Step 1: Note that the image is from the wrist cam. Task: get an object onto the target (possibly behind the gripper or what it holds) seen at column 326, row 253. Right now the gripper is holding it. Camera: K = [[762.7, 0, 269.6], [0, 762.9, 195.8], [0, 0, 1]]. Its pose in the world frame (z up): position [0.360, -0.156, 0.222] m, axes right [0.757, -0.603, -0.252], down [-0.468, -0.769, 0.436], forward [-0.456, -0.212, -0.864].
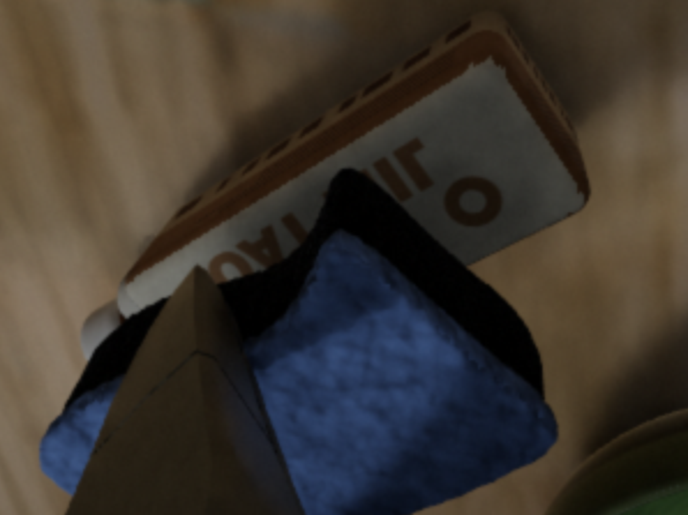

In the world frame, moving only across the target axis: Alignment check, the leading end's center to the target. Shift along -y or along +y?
+y

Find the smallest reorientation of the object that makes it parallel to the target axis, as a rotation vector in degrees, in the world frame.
[-4, -5, 0]

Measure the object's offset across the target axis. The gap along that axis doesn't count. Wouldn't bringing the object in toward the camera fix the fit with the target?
Yes

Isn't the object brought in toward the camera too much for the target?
No

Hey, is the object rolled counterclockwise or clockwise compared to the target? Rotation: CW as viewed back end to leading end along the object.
counterclockwise

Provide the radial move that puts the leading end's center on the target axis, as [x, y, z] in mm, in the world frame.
[7.9, 6.1, 0.0]

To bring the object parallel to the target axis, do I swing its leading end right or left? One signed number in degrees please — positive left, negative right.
-6

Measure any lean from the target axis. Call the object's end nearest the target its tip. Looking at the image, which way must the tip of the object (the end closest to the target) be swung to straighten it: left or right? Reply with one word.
right
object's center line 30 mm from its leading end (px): (282, 412)
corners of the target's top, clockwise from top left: (122, 290), (489, 64), (585, 207), (209, 390)
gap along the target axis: 34.3 mm
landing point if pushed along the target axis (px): (318, 278)
